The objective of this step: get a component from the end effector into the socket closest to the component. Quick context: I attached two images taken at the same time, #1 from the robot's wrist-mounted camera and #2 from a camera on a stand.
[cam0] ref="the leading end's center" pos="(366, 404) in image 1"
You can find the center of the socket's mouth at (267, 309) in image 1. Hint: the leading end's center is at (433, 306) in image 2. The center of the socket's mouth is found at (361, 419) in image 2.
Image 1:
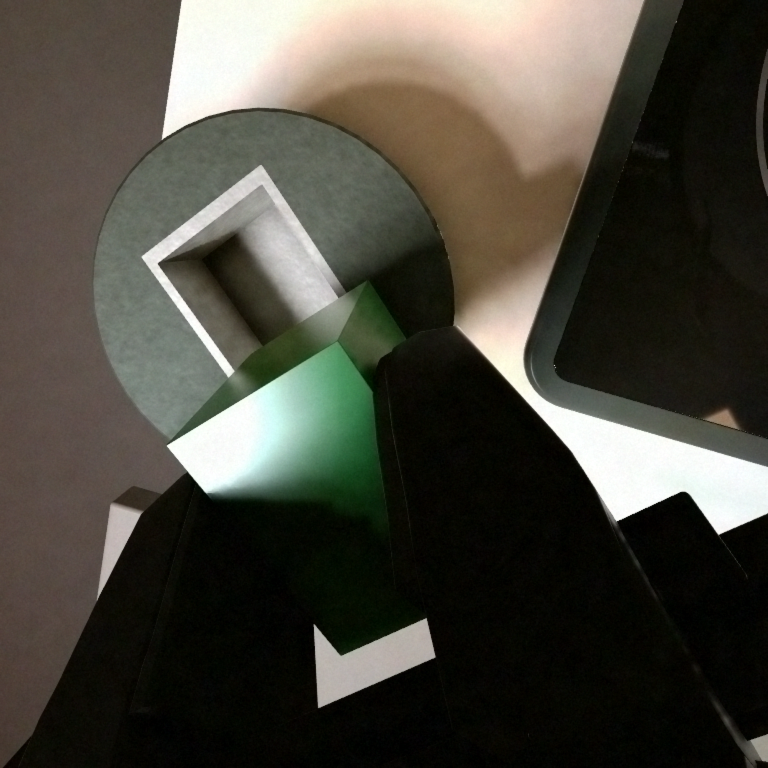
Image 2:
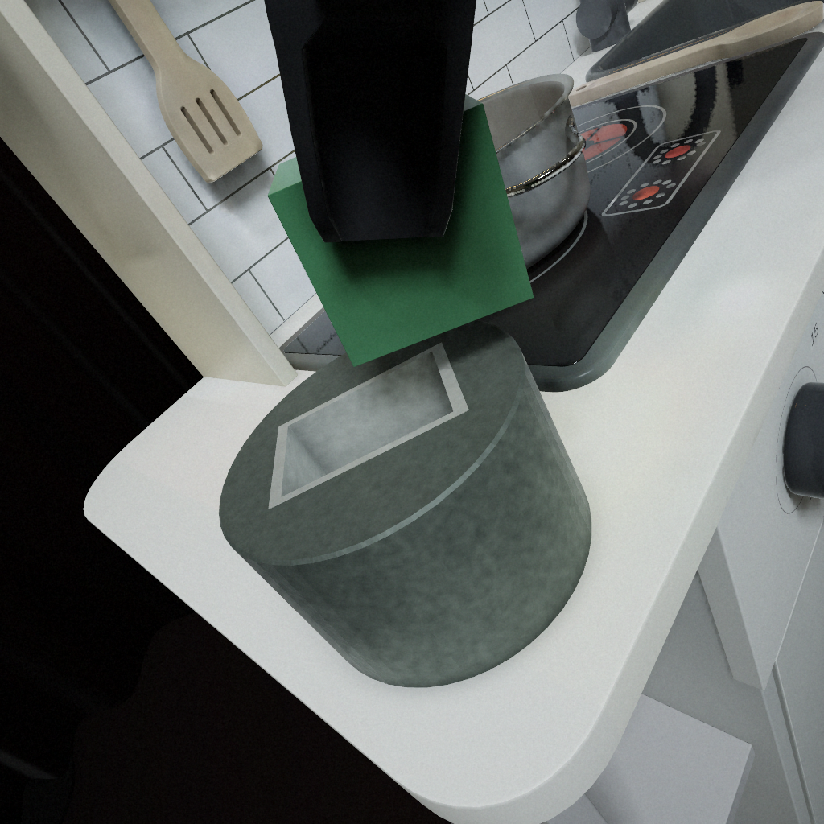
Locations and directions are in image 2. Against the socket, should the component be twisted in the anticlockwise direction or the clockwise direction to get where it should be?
anticlockwise
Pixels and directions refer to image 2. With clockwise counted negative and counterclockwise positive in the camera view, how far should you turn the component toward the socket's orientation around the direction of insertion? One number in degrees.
+2°
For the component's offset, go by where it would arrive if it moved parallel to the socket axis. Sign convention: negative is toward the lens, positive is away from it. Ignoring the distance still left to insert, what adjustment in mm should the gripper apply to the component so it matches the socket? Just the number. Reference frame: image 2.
-6
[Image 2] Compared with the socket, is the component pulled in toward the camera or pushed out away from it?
Pushed out
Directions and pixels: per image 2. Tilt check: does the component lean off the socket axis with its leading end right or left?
Left
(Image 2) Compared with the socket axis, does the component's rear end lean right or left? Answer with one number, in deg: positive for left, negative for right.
-6
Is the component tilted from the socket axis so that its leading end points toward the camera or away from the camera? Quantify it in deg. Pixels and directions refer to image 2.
3 degrees away
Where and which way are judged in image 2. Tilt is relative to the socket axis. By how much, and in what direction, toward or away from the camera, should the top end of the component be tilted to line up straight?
3° away from the camera
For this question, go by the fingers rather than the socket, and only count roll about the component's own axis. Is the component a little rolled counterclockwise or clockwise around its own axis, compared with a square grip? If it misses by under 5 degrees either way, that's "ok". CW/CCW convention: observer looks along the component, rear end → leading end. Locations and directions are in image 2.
ok
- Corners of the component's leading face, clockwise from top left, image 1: (250, 354), (368, 279), (479, 452), (365, 510)
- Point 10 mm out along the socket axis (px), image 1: (251, 316)
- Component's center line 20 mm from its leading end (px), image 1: (354, 455)
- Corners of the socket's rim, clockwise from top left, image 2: (288, 425), (432, 351), (453, 411), (280, 497)
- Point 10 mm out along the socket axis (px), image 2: (338, 385)
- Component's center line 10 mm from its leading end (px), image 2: (417, 266)
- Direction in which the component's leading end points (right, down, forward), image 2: [0.35, 0.75, 0.56]
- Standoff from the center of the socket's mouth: 12 mm
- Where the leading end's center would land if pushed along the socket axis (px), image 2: (455, 348)
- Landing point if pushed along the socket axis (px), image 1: (374, 387)
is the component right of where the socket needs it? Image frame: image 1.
yes
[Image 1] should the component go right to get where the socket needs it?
no
